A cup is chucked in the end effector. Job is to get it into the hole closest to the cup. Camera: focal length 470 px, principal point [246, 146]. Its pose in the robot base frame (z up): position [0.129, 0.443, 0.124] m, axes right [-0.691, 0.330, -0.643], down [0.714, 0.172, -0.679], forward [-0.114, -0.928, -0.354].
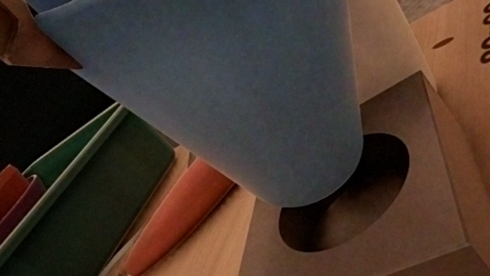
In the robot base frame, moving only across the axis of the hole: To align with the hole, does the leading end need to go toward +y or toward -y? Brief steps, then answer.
Move to the right ≈ 2.0 mm, along [-0.98, 0.21, 0.00]
Move away from the viewer ≈ -11.9 mm, along [-0.21, -0.98, 0.00]
y: 2.0 × 0.21 + -11.9 × -0.98 = 12.1 mm
So: +y
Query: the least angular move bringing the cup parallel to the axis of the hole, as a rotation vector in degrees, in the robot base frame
[17, 4, 0]
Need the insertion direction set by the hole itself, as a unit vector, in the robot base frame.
[0.00, 0.00, -1.00]
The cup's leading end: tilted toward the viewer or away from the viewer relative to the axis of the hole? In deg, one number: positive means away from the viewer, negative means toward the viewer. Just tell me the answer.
16
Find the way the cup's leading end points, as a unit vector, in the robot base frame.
[0.07, -0.30, -0.95]
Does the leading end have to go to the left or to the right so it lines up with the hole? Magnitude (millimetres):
right, 2.0 mm
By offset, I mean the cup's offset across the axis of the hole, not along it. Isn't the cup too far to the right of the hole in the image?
No
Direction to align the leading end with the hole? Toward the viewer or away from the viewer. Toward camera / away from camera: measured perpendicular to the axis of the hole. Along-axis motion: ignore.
toward
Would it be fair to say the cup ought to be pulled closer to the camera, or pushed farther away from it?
pulled
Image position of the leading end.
[305, 159]
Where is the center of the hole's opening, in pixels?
[339, 188]
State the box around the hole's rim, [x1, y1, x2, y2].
[279, 133, 409, 252]
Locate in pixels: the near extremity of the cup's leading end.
[333, 195]
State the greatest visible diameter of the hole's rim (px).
155 px
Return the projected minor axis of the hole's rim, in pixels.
84 px
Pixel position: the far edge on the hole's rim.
[314, 162]
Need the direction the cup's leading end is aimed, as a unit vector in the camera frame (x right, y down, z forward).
[0.46, 0.64, 0.61]
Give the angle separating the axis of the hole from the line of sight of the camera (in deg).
58°
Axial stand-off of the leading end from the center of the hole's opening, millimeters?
10.2 mm
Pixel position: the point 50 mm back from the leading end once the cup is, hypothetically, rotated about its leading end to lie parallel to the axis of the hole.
[209, 52]
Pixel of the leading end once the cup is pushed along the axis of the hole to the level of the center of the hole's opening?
[322, 179]
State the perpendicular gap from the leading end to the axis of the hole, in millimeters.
12.1 mm
